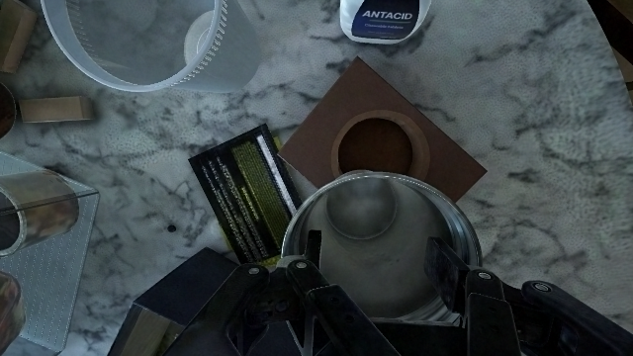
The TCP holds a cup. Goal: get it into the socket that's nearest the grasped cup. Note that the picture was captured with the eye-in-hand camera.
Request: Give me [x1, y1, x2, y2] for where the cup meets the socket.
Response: [280, 40, 560, 320]
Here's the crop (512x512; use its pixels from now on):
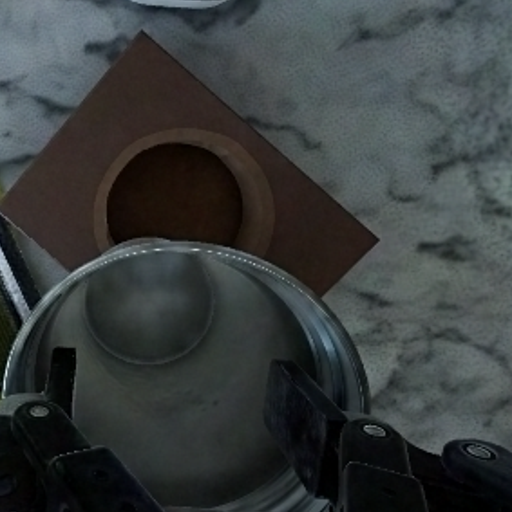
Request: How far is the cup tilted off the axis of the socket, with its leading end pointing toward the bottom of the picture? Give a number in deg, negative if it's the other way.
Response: 0
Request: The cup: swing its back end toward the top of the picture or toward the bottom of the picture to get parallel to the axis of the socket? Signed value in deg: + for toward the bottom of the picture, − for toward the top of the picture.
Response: 0
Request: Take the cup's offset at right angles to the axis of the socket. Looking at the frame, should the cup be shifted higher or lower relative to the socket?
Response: Higher
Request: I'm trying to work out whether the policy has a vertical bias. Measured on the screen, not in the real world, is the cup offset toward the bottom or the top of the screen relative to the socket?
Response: Bottom
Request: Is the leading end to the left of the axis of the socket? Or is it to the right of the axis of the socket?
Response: Left
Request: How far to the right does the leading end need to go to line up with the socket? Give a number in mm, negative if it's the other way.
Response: +15.0
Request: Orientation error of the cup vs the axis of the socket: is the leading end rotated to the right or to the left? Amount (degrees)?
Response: Left, 1 deg
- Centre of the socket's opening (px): (182, 218)
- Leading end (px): (148, 300)
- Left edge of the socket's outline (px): (103, 217)
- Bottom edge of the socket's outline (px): (179, 294)
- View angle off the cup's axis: 16 deg
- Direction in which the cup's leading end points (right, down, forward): [0.08, -0.18, 0.98]
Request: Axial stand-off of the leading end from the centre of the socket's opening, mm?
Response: Can't tell exactly when looking along the axis: probably 0 to 23 mm. A side view would settle it.
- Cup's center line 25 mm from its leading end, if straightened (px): (152, 314)
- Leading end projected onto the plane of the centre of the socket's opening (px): (148, 300)
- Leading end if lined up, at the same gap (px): (182, 218)
